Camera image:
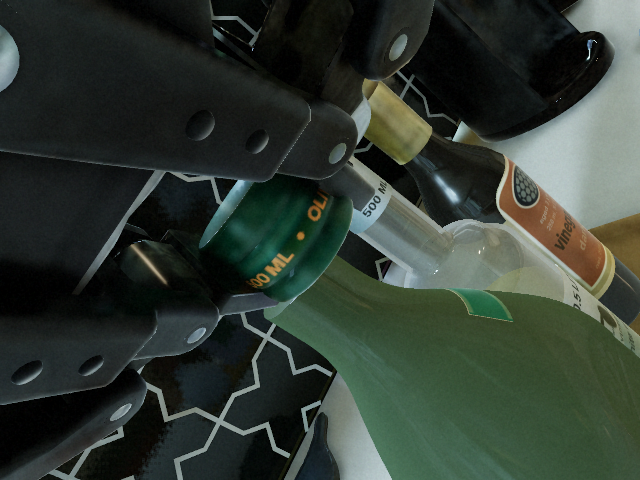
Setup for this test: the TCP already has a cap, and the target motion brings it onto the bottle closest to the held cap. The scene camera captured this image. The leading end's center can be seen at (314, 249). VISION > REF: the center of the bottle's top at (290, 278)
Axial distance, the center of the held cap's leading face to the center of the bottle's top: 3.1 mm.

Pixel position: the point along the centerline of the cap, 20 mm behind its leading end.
(246, 202)

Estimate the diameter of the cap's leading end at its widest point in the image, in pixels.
127 px

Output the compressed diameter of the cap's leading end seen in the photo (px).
41 px

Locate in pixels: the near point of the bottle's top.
(301, 288)

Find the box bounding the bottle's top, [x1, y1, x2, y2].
[263, 240, 318, 319]

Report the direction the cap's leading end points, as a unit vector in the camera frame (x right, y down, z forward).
[0.77, 0.55, 0.32]

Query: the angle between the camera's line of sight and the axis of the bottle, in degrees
73.5°

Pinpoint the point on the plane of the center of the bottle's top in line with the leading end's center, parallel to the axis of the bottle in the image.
(323, 256)

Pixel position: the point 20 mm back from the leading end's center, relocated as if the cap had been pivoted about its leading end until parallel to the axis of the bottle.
(246, 202)

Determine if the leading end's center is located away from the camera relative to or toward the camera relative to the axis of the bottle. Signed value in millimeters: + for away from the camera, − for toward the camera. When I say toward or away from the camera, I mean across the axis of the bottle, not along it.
-13.3

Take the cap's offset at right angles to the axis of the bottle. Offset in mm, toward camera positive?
13.3 mm

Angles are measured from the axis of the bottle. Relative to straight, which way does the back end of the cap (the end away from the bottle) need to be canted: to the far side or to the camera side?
Far side

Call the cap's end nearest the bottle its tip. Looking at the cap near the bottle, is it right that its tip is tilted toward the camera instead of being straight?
No
